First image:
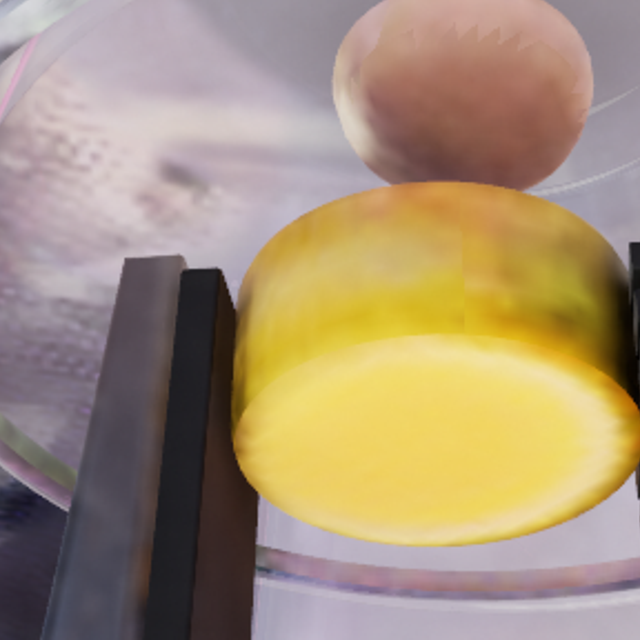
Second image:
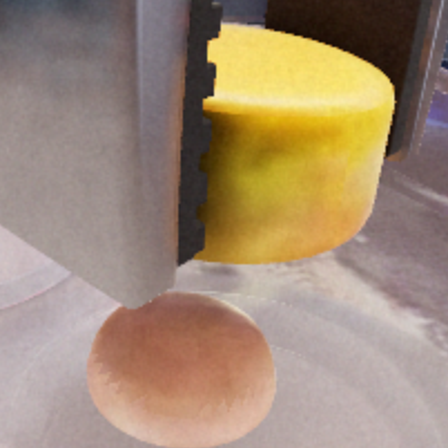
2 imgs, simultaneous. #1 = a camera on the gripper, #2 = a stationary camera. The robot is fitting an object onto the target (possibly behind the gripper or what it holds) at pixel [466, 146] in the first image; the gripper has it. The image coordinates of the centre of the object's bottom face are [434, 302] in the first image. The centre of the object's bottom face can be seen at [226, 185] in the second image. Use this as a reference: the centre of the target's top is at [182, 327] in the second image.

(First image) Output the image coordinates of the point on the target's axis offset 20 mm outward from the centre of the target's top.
[469, 326]
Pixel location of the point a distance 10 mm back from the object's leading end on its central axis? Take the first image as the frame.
[433, 406]
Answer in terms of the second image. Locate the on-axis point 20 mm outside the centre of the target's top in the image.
[193, 177]
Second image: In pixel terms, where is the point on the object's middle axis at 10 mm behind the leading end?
[238, 97]
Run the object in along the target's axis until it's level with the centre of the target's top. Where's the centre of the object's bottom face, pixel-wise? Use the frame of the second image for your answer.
[211, 327]
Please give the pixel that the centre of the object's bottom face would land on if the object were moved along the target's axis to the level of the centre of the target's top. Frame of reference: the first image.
[434, 129]
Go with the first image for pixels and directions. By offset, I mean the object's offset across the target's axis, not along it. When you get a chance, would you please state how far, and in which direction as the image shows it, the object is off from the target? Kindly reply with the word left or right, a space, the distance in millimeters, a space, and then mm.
left 3 mm
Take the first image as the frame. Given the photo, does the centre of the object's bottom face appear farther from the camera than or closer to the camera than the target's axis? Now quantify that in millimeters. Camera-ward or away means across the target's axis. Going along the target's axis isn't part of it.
Closer, 2 mm
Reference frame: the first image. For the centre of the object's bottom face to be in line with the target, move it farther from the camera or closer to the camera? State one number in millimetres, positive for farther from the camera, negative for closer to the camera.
2
